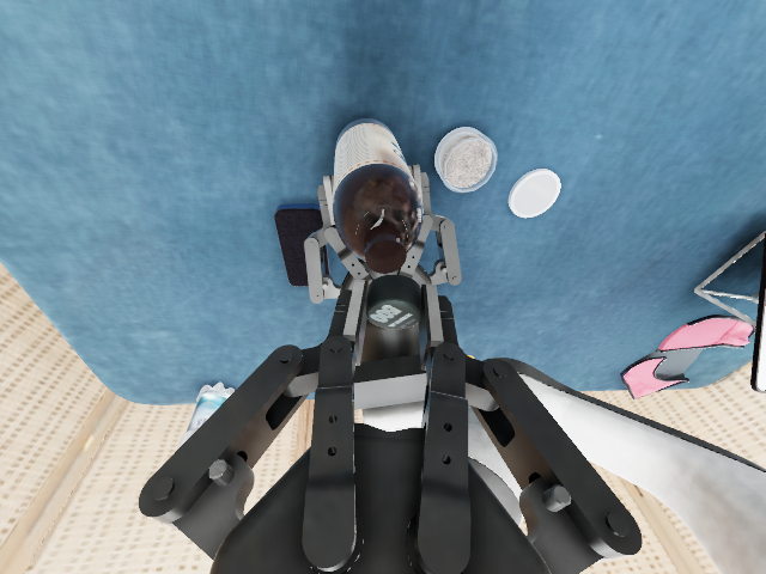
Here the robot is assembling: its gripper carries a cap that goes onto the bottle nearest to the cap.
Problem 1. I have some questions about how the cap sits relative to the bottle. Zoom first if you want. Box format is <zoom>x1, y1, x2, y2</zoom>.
<zoom>310, 220, 440, 350</zoom>
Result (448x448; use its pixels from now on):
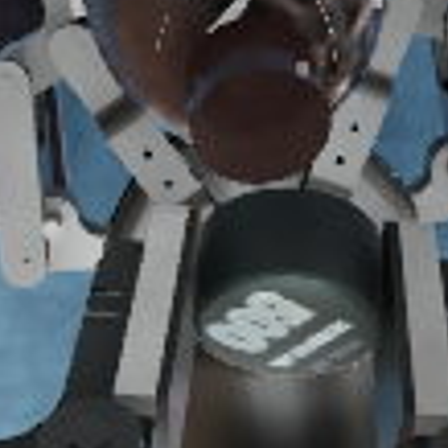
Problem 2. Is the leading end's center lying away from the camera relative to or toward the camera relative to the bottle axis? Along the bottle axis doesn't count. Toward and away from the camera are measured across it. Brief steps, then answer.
Leading end at (290, 244), bottle at (261, 129)
Gap along the axis ≈ 24.7 mm
Pushed straight on, it lands at (271, 148)
Its miss has a component of 19.8 px away from the camera
Scale that way ≈ 4.71 px/mm
Offset = 19.8 / 4.71 = 4.2 mm
Answer: away
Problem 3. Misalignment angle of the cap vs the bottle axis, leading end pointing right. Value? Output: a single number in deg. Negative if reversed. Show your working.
Leading end at (290, 244)
10 mm back along its center line: (287, 298)
If it were straight, that would be at (299, 290)
The difference has a component of 12.9 px left
At about 6.8 px/mm, that's 12.9 / 6.8 = 1.9 mm
Its tail end leans asin(1.9 / 10) = 11° that way, so its leading end points right
Answer: 11
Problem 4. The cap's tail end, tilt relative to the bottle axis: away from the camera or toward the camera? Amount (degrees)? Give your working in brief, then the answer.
If it were straight, the cap would be seen about 43° from end-on
It's seen about 54° from end-on
Its tail end leans 54 - 43 = 11° away from the camera, so its leading end points toward the camera
Answer: away, 11°
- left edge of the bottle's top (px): (190, 143)
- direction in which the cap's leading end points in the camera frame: [0.06, -0.80, 0.60]
